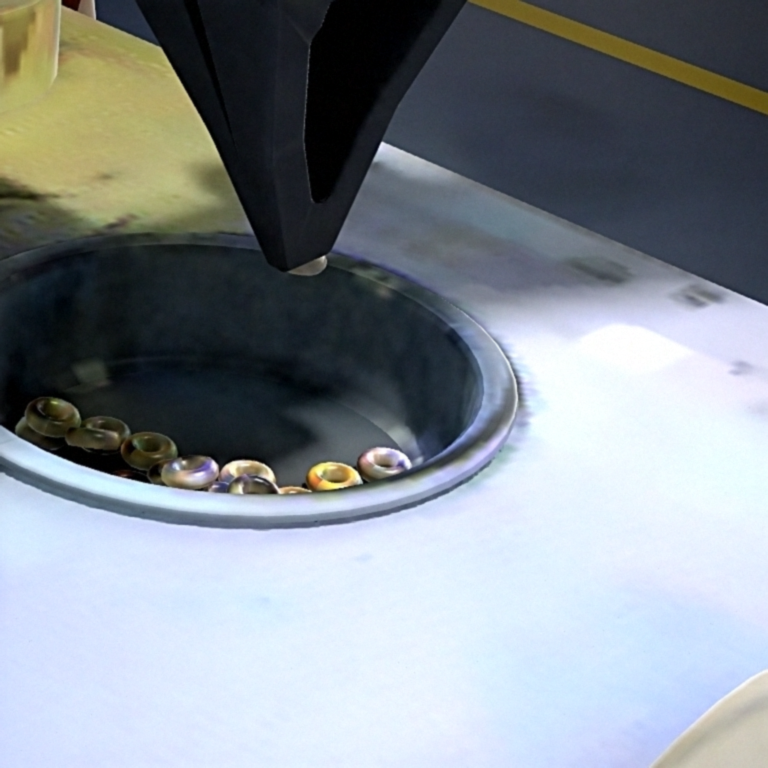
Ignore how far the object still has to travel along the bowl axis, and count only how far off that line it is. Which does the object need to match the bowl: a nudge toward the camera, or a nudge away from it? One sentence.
It needs a nudge toward the camera.
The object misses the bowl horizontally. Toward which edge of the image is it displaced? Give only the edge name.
right
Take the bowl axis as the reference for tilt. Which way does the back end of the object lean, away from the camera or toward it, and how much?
Away from the camera, 6 degrees.
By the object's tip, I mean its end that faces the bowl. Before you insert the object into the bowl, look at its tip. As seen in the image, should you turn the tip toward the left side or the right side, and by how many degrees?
The right side, 5 degrees
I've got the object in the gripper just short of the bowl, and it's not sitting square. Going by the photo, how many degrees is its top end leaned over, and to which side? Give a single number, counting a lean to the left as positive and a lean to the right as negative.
-5°
